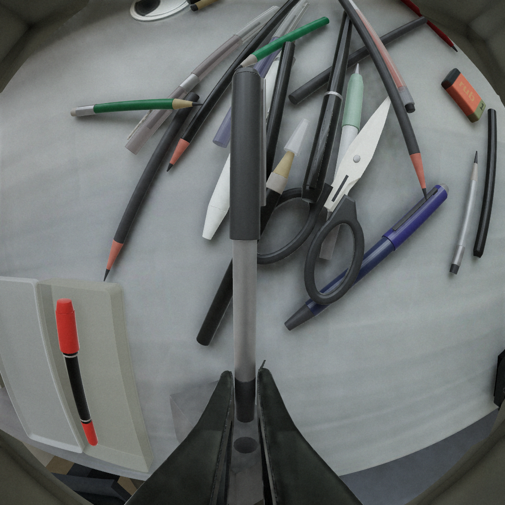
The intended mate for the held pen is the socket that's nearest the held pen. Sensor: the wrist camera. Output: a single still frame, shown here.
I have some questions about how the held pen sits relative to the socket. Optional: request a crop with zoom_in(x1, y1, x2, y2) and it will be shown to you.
zoom_in(160, 320, 310, 470)
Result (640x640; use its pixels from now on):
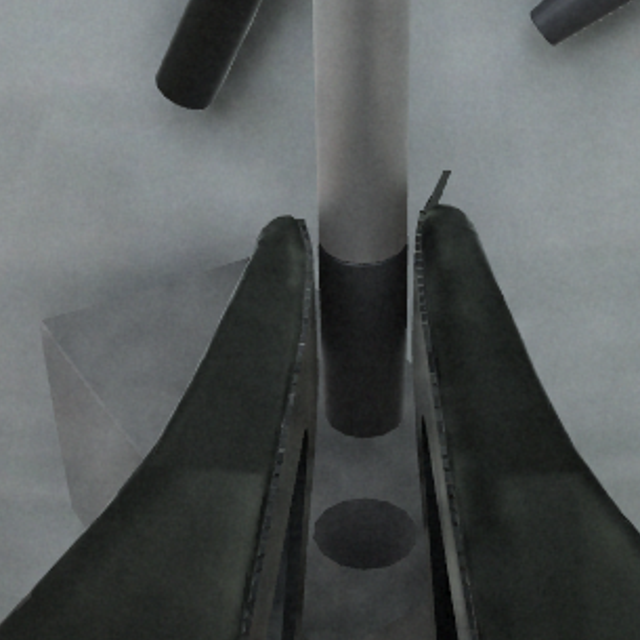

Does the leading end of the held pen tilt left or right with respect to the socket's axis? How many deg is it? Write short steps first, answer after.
Leading end at [364, 411]
30 mm back along its center line: [362, 183]
If it were straight, that would be at [367, 174]
The difference has a component of 4.9 px left
At about 10.92 px/mm, that's 4.9 / 10.92 = 0.4 mm
Its rear end leans asin(0.4 / 30) = 1° that way, so its leading end points right
=> right, 1 degree

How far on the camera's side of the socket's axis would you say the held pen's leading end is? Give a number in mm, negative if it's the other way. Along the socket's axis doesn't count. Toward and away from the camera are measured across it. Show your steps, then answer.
Leading end at [364, 411], socket at [365, 532]
Gap along the axis ≈ 15.8 mm
Pushed straight in, it lands at [363, 508]
Its miss has a component of 24.3 px away from the camera
Scale that way ≈ 6.17 px/mm
Offset = 24.3 / 6.17 = 3.9 mm
=> -3.9

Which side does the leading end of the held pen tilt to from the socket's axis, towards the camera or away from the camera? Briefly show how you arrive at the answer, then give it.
Leading end at [364, 411]
30 mm back along its center line: [362, 183]
If it were straight, that would be at [367, 174]
The difference has a component of 8.9 px towards the camera
At about 5.28 px/mm, that's 8.9 / 5.28 = 1.7 mm
Its rear end leans asin(1.7 / 30) = 3° that way, so its leading end points away from the camera
=> away

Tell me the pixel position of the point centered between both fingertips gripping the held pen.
[365, 249]

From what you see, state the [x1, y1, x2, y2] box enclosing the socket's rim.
[313, 498, 417, 568]

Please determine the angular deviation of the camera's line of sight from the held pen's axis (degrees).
45 degrees

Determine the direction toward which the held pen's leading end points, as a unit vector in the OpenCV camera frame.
[-0.01, 0.99, 0.15]

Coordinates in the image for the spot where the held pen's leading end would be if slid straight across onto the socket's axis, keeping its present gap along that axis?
[366, 435]
